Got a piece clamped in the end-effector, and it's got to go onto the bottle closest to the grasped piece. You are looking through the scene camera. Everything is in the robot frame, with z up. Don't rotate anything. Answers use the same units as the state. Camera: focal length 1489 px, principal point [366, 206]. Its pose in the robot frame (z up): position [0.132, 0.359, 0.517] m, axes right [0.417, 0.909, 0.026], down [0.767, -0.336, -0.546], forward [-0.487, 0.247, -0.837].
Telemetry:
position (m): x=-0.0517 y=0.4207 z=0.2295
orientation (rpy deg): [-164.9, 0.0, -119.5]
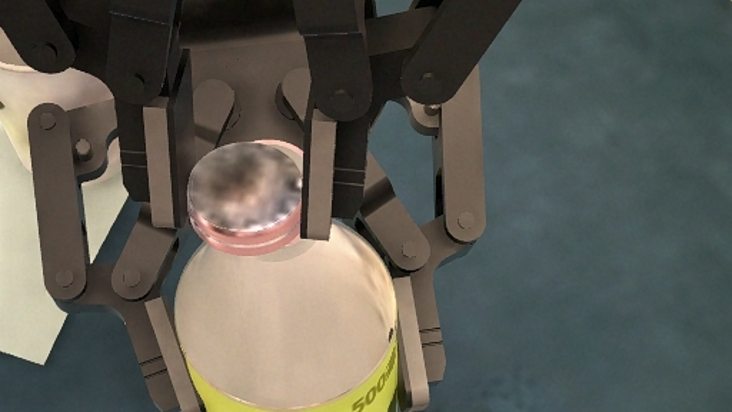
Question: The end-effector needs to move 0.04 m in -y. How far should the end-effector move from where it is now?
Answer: x=0.0000 y=-0.0400 z=0.0000
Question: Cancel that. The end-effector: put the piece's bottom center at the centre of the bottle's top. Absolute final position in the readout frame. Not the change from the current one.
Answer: x=-0.0641 y=0.4304 z=0.2189
